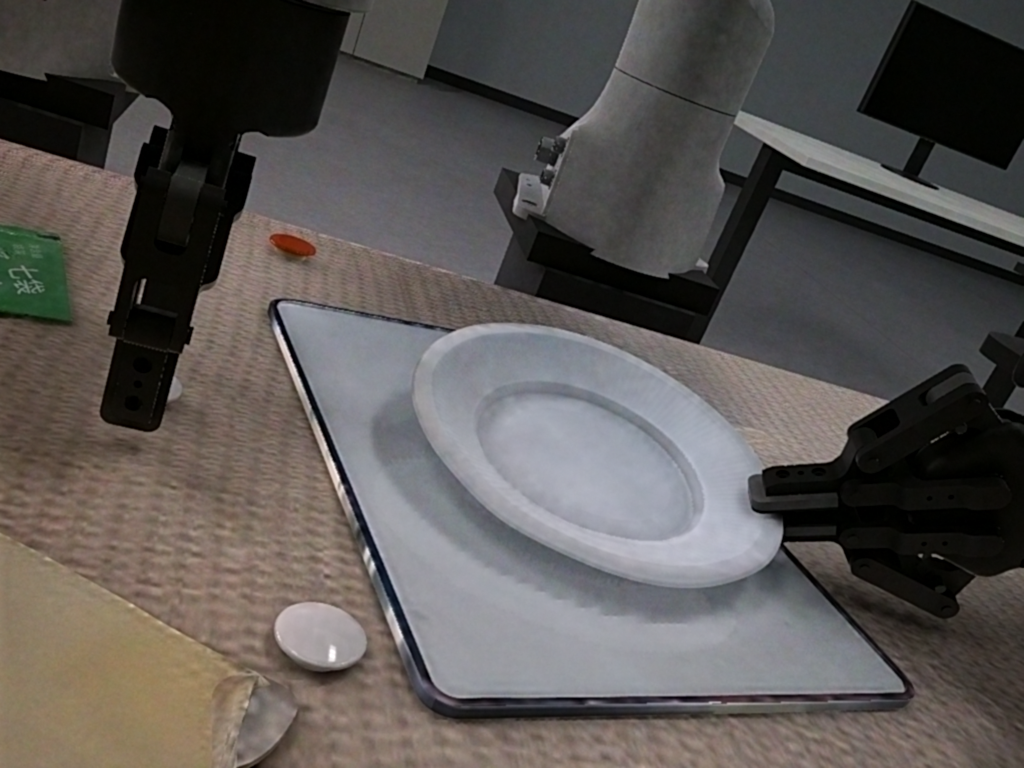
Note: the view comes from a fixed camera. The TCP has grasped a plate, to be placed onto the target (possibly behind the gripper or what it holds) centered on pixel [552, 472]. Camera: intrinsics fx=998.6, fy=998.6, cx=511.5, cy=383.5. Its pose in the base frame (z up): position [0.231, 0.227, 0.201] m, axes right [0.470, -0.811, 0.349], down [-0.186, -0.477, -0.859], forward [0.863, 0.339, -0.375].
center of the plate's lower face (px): x=586, y=463
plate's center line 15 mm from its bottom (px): x=599, y=438
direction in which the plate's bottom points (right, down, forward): [-0.35, 0.79, 0.50]
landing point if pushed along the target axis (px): x=575, y=488

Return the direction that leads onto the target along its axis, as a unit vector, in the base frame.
[0.00, 0.00, -1.00]

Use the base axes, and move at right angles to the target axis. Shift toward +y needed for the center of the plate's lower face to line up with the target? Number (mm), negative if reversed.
14

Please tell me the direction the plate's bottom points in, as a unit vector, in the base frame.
[0.12, 0.08, -0.99]

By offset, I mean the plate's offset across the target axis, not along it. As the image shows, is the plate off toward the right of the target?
Yes

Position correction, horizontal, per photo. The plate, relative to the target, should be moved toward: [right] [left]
Left

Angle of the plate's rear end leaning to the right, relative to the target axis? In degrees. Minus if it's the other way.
2

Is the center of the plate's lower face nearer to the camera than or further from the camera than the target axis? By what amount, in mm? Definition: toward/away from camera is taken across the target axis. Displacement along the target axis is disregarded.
nearer, 6 mm

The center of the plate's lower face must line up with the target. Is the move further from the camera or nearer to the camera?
further

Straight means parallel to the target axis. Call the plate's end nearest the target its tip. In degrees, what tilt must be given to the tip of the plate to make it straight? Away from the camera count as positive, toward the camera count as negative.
-8°

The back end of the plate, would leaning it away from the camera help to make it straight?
Yes

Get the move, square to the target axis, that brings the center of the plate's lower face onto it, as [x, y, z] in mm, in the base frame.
[2.3, 14.1, 0.0]
